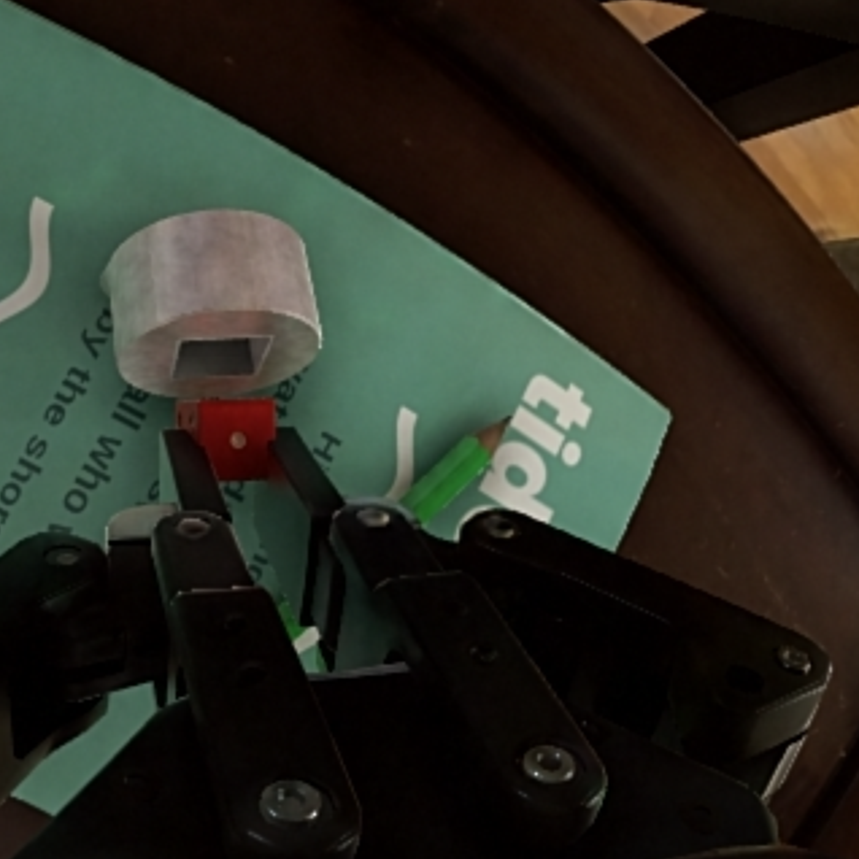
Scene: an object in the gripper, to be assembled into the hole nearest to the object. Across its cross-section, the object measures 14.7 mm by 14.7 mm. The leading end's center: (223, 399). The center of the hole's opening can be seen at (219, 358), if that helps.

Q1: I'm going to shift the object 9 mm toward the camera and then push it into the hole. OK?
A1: No. Tilt the object's rear end 5° right and 21° toward the camera, pivoting on its leading end. Roll it 10° counterclockwise, as seen from its rear end. Then make that move, and slide it straight in.
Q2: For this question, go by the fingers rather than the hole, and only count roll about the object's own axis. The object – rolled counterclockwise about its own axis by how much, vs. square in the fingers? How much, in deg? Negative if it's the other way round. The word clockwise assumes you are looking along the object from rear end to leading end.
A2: -10
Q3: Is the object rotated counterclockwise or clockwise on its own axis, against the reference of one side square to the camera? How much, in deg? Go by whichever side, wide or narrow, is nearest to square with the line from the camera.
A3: Clockwise, 20°
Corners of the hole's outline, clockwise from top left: (180, 341), (271, 336), (254, 374), (172, 378)
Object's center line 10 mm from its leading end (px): (225, 453)
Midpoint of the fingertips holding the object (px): (225, 475)
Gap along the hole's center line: 4 mm
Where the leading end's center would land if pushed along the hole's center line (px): (220, 378)
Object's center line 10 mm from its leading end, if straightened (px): (229, 450)
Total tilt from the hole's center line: 22°
